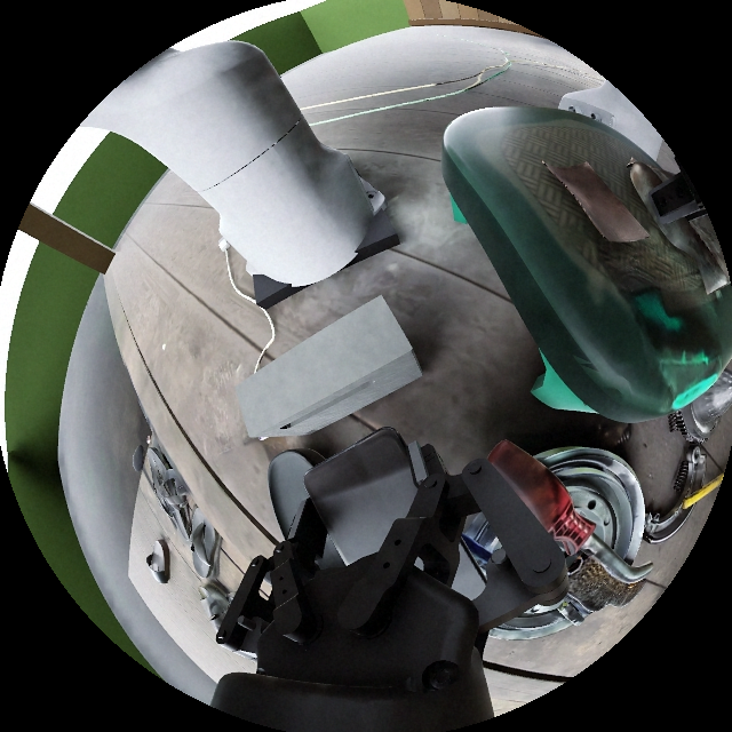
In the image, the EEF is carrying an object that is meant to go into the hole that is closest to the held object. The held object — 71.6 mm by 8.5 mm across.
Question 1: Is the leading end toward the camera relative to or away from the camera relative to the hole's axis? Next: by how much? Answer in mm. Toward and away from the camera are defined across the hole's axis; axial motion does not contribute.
Hard to tell from this view: somewhere between 9.0 mm toward and 4.0 mm away. A closer look or another angle would help.
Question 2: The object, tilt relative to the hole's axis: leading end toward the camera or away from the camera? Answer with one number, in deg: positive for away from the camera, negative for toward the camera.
7
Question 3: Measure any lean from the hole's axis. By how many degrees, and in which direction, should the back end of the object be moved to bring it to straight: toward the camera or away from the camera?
7°, away from the camera
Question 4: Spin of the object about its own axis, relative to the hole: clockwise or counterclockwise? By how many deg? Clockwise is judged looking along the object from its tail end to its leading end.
0°
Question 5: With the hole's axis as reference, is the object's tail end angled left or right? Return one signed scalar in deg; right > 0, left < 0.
3
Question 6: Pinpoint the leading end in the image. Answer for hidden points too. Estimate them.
(343, 450)
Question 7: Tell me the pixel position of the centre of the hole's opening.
(324, 407)
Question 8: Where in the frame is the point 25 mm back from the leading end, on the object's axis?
(362, 486)
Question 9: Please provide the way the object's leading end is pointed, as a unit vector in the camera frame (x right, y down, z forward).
[-0.47, -0.78, 0.41]
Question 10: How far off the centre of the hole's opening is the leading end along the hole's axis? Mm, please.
31.7 mm
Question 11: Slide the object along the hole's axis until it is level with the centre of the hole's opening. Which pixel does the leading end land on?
(323, 404)
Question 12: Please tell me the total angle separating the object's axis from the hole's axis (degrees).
7
